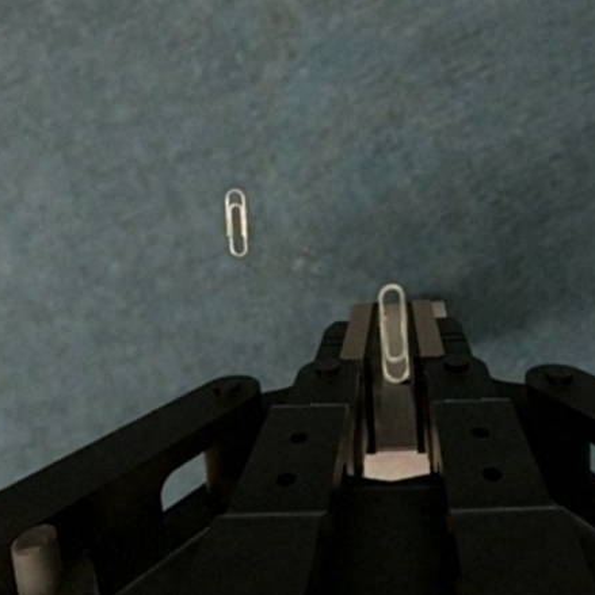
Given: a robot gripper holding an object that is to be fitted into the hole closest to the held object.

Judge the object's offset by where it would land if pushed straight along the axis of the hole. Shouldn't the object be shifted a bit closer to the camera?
No
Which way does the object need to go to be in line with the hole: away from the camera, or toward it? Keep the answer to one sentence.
It needs to go away from the camera.
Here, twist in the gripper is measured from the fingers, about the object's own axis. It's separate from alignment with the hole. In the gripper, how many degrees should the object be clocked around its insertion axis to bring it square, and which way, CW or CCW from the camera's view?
16° CW
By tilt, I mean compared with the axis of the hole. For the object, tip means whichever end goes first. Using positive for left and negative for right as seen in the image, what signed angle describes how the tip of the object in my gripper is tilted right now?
2°
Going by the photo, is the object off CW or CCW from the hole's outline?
It's off 17° CCW.
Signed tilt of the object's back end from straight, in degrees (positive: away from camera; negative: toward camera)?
-5°
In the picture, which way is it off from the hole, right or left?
left
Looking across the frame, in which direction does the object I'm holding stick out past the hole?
To the left.
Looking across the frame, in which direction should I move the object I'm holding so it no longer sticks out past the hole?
To the right.
